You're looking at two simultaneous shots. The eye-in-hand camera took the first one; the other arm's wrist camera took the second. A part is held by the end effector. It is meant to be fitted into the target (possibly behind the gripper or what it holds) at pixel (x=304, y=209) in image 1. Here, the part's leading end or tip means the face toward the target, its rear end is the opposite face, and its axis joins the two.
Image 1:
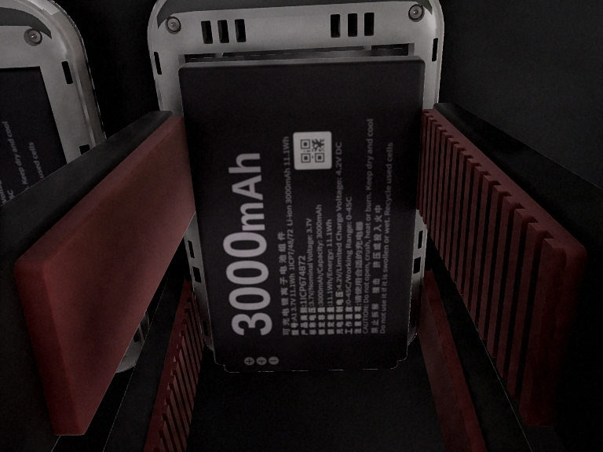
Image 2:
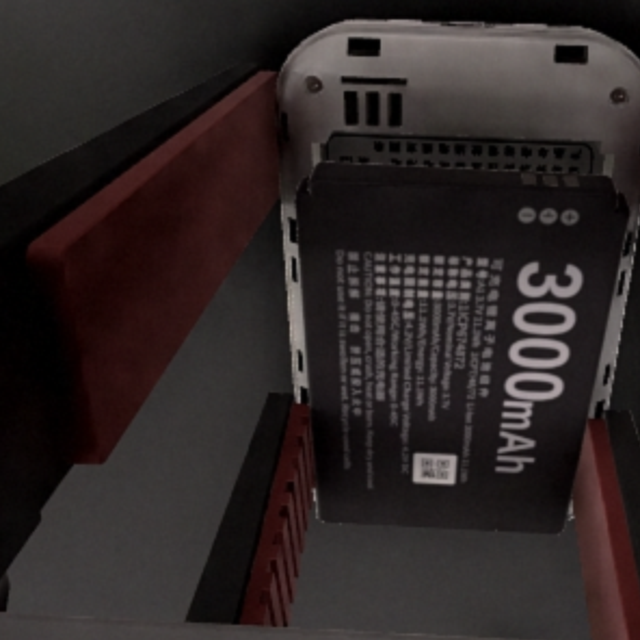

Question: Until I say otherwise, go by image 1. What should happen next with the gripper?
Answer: Swing the part's rear end 5° away from the viewer, pivoting on its leading end. Then guide it straight in.

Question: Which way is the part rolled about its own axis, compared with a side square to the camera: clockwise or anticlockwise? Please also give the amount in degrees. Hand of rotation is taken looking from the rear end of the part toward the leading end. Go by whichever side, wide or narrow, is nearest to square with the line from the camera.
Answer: Anticlockwise, 1°
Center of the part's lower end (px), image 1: [306, 225]
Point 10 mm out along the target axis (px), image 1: [304, 231]
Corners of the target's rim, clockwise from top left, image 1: [175, 53], [416, 40], [399, 326], [221, 334]
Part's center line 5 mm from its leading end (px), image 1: [306, 235]
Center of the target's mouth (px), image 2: [453, 332]
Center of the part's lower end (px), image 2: [450, 358]
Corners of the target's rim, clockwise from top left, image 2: [309, 125], [619, 137], [567, 495], [327, 481]
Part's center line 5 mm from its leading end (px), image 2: [450, 379]
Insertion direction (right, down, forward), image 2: [0.04, -0.41, 0.91]
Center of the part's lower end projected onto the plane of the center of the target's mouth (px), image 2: [451, 332]
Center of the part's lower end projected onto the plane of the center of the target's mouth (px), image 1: [305, 209]

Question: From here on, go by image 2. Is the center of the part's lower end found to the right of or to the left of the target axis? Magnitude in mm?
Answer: Left, 0.4 mm

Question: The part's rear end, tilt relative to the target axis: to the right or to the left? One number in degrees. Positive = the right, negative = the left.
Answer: 1
